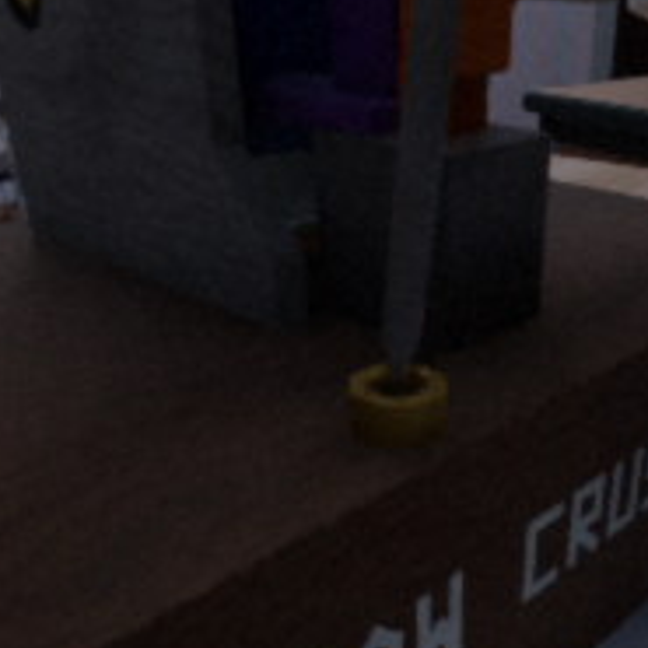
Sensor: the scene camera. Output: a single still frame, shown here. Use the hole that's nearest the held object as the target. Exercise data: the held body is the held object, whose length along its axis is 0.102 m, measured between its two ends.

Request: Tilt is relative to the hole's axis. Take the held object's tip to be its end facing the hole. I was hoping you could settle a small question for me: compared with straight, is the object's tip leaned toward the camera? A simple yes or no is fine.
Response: No
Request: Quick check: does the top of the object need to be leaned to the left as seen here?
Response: Yes.
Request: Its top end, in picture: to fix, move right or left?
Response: left
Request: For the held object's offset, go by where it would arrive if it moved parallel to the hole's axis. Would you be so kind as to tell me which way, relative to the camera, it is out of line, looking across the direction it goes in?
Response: Toward the camera
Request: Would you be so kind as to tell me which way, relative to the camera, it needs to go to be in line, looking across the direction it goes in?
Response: Away from the camera
